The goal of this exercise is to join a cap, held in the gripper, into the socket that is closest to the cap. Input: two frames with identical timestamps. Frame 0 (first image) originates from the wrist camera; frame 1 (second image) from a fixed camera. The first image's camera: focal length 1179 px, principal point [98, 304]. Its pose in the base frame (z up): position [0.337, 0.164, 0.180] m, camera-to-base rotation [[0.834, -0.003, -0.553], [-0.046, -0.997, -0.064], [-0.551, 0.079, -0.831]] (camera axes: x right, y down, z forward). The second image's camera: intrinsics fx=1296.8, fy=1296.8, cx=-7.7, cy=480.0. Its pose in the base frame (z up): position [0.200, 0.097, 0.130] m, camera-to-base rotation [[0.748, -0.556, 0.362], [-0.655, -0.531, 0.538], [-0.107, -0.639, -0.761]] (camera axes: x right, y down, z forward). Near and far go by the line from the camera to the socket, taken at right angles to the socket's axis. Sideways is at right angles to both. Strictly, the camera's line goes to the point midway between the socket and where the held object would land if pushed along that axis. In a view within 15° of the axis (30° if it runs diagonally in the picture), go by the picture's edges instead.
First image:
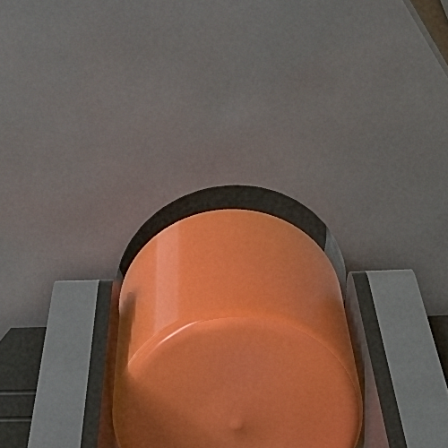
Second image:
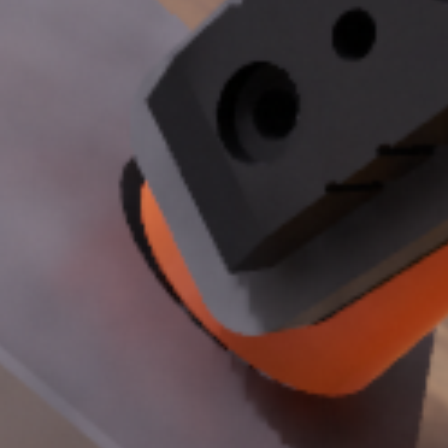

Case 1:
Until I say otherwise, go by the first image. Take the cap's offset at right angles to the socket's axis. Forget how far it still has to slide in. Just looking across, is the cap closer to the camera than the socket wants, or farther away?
farther away
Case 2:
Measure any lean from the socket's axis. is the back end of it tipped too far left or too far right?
left
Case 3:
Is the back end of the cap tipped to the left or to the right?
left
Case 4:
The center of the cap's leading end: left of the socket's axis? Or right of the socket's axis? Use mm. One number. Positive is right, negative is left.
-0.5
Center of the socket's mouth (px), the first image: [230, 292]
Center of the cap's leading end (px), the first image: [229, 309]
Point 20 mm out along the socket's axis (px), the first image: [247, 377]
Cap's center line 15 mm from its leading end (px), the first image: [233, 374]
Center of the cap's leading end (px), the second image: [263, 272]
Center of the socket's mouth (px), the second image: [245, 265]
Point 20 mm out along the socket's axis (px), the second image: [411, 105]
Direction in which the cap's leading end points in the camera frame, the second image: [-0.51, 0.53, 0.68]
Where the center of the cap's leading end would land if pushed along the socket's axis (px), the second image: [254, 281]
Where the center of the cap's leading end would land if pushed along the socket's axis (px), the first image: [228, 304]
